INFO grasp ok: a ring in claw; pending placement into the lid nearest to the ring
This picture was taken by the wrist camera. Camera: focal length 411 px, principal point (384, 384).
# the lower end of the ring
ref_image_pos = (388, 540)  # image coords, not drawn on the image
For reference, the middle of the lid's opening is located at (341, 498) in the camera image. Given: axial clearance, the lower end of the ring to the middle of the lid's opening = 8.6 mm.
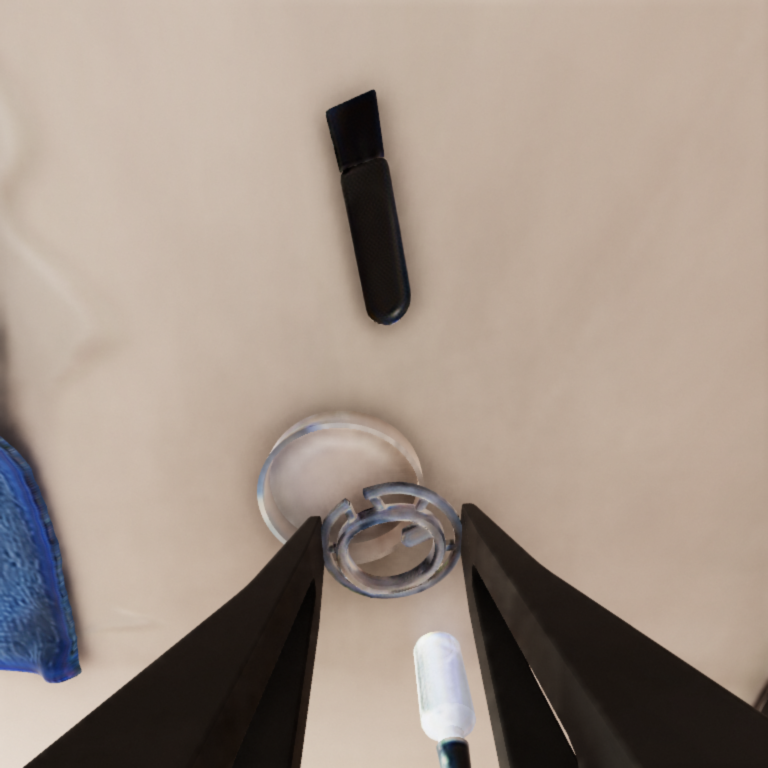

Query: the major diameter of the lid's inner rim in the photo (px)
158
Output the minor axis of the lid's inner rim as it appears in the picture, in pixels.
131
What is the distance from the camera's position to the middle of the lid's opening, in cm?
12.1 cm
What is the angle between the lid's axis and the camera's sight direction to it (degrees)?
36.1
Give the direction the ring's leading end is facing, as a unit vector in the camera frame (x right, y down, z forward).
[-0.01, -0.41, 0.91]
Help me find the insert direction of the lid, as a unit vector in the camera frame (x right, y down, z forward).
[0.00, -0.34, 0.94]
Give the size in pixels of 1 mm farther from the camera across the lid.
3.0
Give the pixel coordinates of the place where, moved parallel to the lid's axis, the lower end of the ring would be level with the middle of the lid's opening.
(388, 519)
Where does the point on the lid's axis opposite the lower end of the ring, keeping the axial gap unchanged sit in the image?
(338, 518)
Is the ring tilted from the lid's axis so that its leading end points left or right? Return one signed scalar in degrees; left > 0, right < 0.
0.8
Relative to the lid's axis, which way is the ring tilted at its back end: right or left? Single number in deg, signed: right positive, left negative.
0.8
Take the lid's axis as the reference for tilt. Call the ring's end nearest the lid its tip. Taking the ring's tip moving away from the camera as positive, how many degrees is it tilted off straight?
-4.0°
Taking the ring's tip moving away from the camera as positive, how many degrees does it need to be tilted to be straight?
4.0°
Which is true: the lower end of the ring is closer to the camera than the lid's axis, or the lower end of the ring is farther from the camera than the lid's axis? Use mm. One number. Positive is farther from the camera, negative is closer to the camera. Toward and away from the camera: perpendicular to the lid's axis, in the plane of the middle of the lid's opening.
6
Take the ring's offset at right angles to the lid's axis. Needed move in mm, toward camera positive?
6 mm
